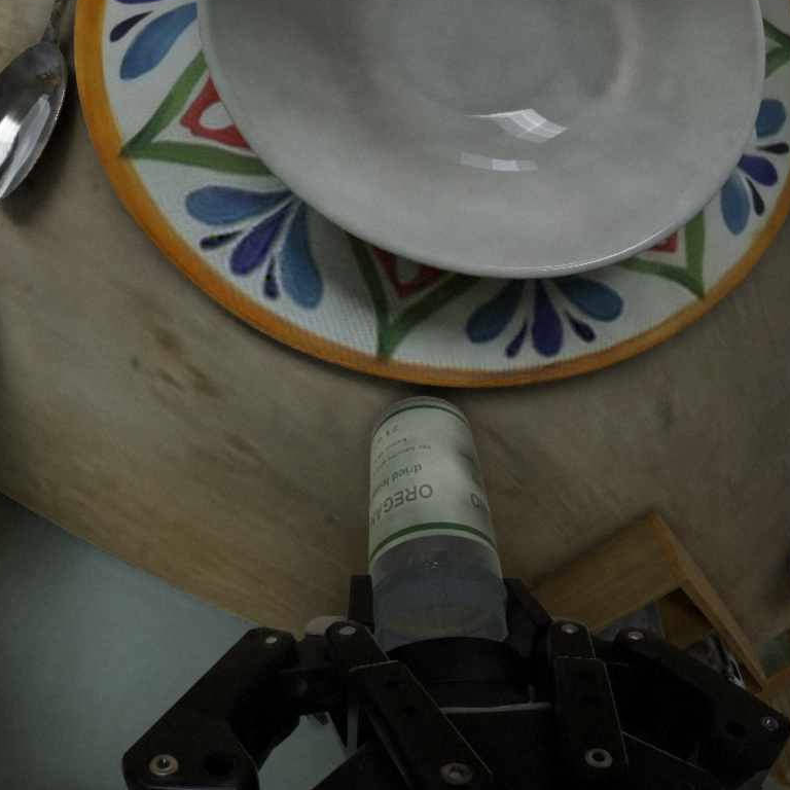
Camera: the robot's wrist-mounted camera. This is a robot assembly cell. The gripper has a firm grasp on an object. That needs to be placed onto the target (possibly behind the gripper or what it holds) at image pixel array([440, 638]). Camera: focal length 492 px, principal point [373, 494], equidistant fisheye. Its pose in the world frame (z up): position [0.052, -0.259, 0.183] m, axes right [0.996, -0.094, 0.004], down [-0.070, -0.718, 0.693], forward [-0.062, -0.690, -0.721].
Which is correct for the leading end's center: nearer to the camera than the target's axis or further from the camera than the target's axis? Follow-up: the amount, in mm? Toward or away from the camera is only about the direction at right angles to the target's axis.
3.0 mm further
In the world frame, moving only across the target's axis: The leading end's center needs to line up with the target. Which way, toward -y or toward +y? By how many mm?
2.9 mm +y
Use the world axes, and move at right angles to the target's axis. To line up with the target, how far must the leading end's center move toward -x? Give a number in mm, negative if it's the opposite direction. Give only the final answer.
+0.4
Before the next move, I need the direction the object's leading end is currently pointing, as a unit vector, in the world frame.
[0.00, 0.00, -1.00]
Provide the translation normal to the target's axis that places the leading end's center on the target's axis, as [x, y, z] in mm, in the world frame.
[-0.4, 2.9, 0.0]
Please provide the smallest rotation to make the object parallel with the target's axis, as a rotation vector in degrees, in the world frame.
[0, 0, 0]
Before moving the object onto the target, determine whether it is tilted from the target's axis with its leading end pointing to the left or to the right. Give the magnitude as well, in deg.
0 degrees
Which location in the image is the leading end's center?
[444, 675]
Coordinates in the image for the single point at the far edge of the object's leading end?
[446, 704]
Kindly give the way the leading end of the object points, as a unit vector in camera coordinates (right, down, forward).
[-0.01, -0.69, 0.72]
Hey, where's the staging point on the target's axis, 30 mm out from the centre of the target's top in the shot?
[448, 726]
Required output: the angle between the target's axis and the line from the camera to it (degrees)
61
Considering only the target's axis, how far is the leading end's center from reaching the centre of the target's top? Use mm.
11.7 mm
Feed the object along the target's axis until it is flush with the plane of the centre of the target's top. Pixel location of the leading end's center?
[441, 643]
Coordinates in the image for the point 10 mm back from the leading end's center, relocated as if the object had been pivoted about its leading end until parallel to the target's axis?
[446, 704]
